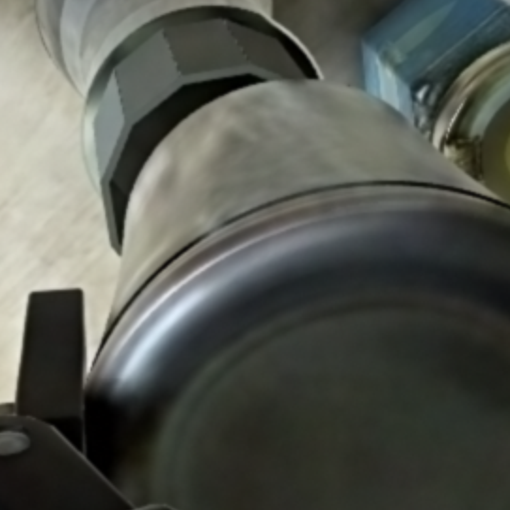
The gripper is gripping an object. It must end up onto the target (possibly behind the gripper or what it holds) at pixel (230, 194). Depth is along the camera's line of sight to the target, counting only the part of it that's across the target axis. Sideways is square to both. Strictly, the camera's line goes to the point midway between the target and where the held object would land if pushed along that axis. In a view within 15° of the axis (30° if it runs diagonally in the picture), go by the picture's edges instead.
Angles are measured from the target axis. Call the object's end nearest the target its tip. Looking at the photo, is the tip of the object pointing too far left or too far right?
It's pointing too far right.
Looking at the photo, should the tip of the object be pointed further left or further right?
It should be pointed further left.
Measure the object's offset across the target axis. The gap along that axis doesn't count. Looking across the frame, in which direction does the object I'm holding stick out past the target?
To the right.
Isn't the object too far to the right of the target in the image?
Yes
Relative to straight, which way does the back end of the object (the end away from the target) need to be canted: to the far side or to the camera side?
Camera side
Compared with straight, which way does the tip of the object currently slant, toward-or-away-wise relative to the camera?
Toward the camera
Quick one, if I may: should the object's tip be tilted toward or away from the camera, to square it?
Away
